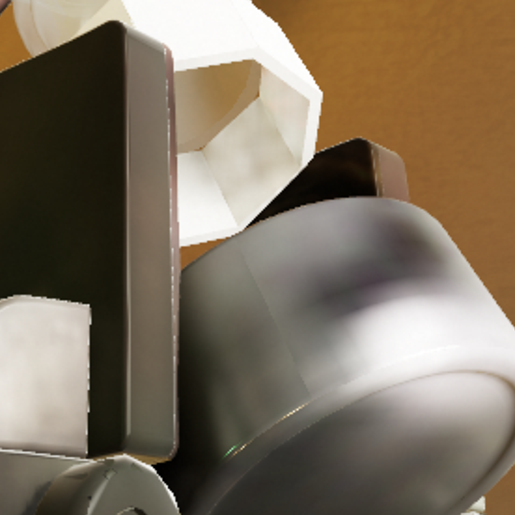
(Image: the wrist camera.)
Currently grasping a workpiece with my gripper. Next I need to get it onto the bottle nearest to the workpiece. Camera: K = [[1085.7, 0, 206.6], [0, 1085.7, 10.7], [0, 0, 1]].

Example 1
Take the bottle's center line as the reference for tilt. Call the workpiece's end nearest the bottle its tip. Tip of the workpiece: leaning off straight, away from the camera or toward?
Toward
